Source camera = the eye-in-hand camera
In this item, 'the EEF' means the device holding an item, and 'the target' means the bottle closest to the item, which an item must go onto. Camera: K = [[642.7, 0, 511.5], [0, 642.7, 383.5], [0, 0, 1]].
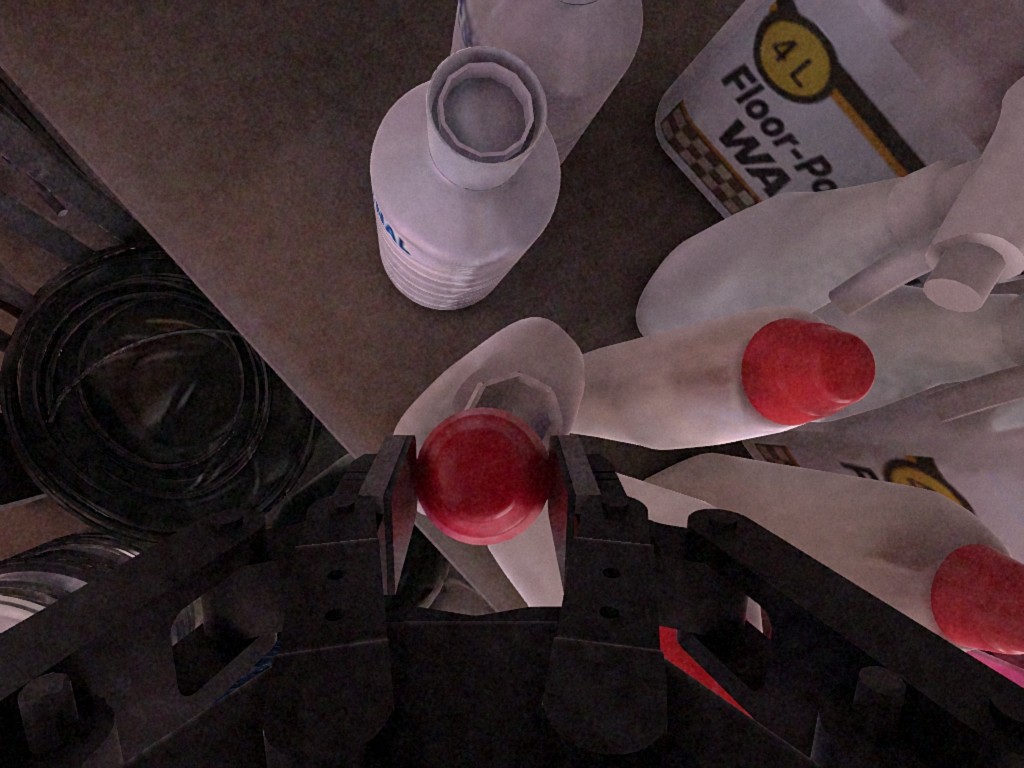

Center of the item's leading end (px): [483, 475]
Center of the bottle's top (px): [515, 421]
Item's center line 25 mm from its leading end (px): [479, 475]
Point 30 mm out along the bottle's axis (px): [537, 425]
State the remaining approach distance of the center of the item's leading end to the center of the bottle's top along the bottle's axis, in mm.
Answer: Unclear when looking along the axis: roughly 0 to 19 mm. A side view would help.
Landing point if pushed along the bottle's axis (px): [477, 469]
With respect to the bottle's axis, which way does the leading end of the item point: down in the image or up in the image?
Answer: Down
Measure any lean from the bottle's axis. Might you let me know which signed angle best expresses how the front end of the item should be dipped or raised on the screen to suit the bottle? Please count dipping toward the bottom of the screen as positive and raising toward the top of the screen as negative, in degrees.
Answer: -6.8°
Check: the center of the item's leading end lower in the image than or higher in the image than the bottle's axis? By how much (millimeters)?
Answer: Lower, 13.5 mm
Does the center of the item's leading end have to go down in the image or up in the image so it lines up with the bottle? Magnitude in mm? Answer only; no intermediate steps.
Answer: Up, 13.5 mm
